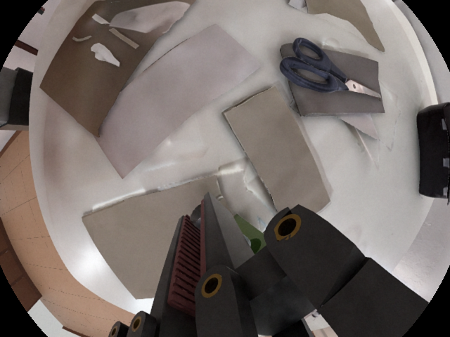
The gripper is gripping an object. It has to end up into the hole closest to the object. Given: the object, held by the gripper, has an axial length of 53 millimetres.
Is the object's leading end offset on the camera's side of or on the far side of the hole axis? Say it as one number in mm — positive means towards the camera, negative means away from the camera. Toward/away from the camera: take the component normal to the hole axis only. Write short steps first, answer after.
Leading end at [244, 246], hole at [249, 248]
Gap along the axis ≈ 2.2 mm
Pushed straight in, it lands at [245, 248]
Its miss has a component of 2.9 px away from the camera
Scale that way ≈ 0.68 px/mm
Offset = 2.9 / 0.68 = 4.3 mm
=> -4.3
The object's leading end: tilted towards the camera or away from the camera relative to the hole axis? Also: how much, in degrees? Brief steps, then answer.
If it were straight, the object would be seen about 57° from end-on
It's seen about 43° from end-on
Its back end leans 57 - 43 = 14° towards the camera, so its leading end points away from the camera
=> away, 14 deg
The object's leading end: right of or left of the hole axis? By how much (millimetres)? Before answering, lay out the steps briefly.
Leading end at [244, 246], hole at [249, 248]
Gap along the axis ≈ 2.2 mm
Pushed straight in, it lands at [245, 248]
Its miss has a component of 2.8 px left
Scale that way ≈ 1.23 px/mm
Offset = 2.8 / 1.23 = 2.3 mm
=> left, 2.3 mm
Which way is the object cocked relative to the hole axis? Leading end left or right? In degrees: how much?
right, 8 deg
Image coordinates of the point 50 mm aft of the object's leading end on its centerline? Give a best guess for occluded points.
[200, 215]
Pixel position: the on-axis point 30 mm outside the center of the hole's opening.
[226, 223]
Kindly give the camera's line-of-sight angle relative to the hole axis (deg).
55 deg
